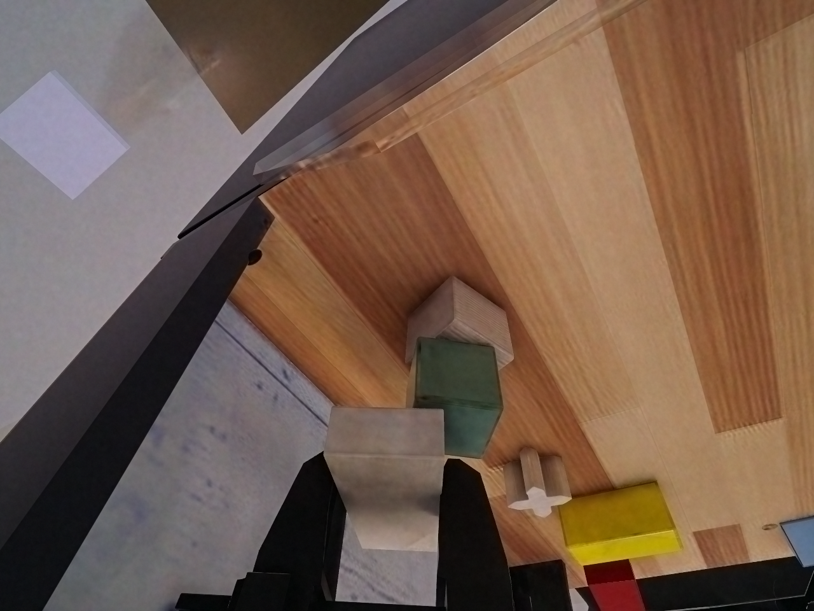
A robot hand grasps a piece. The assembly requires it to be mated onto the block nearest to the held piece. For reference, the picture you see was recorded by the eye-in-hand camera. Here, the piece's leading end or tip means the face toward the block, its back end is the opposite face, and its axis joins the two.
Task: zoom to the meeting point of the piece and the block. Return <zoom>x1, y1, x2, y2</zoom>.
<zoom>240, 180, 610, 550</zoom>
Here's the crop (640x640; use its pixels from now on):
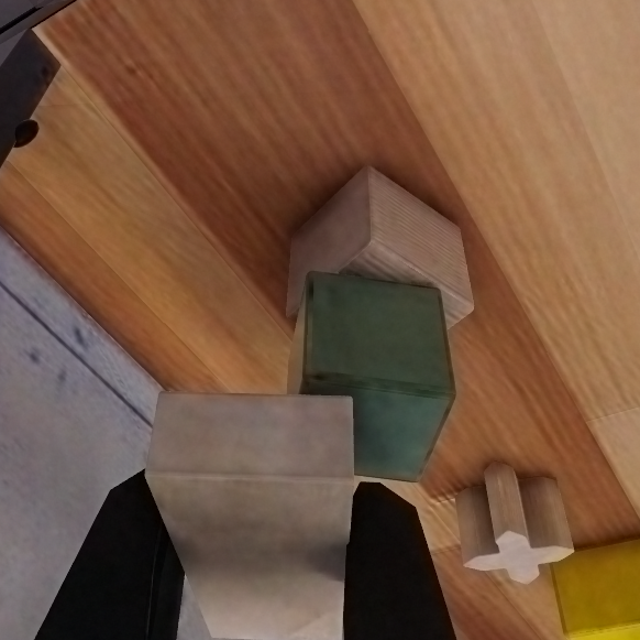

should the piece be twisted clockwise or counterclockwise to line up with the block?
clockwise

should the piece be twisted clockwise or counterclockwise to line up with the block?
clockwise

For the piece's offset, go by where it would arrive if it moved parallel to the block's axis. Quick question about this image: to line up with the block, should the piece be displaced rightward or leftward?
It should be displaced rightward.

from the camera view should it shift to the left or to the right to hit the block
to the right

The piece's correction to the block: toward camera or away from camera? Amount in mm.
Toward camera, 11.9 mm.

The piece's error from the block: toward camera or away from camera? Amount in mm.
Away from camera, 11.9 mm.

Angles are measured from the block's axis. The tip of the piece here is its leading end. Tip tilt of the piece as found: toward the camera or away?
As found, the tip is tilted 9.9° toward the camera.
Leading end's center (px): (269, 504)
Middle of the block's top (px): (365, 434)
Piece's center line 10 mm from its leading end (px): (266, 558)
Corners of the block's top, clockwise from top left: (301, 374), (461, 395), (421, 487), (280, 469)
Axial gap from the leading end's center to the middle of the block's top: 8.5 mm
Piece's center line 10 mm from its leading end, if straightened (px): (265, 554)
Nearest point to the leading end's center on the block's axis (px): (366, 473)
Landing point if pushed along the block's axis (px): (272, 466)
